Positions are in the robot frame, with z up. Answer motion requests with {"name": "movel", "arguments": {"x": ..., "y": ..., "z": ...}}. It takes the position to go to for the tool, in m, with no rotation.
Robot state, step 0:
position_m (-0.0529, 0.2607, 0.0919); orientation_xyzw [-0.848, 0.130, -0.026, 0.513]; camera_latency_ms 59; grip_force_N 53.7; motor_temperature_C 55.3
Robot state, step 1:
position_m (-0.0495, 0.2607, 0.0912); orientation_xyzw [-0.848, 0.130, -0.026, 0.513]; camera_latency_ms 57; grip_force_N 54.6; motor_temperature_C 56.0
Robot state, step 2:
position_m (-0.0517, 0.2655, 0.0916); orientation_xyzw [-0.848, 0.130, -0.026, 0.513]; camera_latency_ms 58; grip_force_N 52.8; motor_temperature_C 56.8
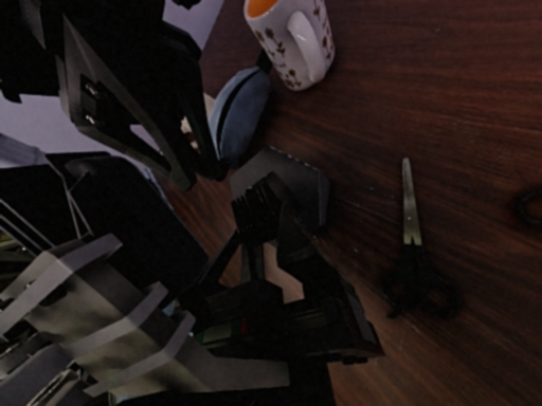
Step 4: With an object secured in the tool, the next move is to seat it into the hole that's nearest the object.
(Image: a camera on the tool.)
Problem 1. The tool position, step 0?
(-0.0529, 0.2607, 0.0919)
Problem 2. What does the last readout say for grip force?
52.8 N
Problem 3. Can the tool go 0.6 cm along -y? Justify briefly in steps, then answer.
Now at (-0.0517, 0.2655, 0.0916)
Move by (0.0000, -0.0060, 0.0000)
x: -0.0517 + 0.0000 = -0.0517
y: 0.2655 - 0.0060 = 0.2595
z: 0.0916 + 0.0000 = 0.0916
=> {"name": "movel", "arguments": {"x": -0.0517, "y": 0.2595, "z": 0.0916}}
